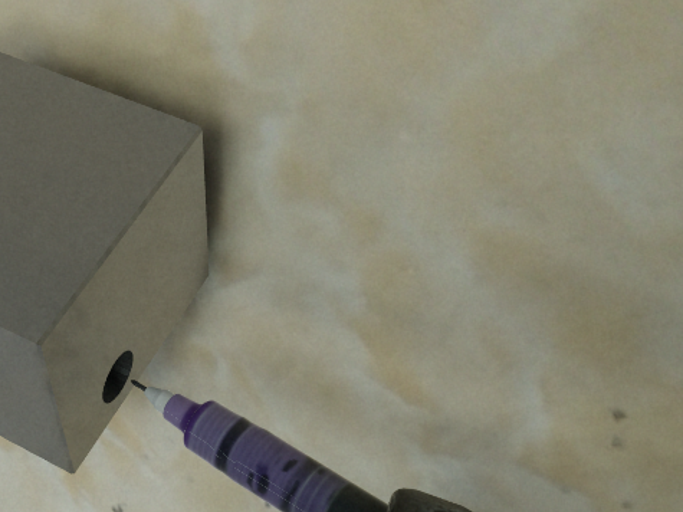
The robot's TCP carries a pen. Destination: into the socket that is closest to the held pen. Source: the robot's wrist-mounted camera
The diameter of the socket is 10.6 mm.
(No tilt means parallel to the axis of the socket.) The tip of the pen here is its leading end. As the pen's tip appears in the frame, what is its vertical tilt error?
Tip tilted up
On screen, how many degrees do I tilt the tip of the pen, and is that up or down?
6°, down
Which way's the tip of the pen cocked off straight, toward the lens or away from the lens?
Away
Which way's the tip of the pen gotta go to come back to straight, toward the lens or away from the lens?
Toward
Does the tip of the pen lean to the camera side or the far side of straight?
It leans to the far side, by 6°.
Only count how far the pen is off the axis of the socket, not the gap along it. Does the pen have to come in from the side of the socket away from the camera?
No
